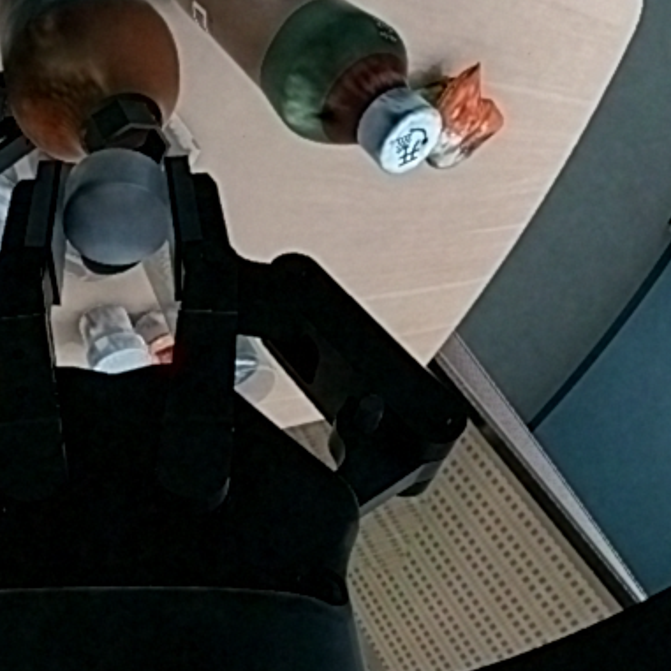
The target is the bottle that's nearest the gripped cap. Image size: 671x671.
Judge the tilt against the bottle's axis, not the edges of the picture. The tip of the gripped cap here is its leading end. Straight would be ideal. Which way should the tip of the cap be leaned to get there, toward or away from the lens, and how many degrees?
Toward the lens, 9°
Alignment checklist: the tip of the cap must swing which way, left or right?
left
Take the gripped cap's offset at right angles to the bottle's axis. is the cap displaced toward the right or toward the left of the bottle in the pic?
toward the left
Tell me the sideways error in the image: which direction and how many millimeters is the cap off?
Left, 8.9 mm
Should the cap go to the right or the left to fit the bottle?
It should go to the right.
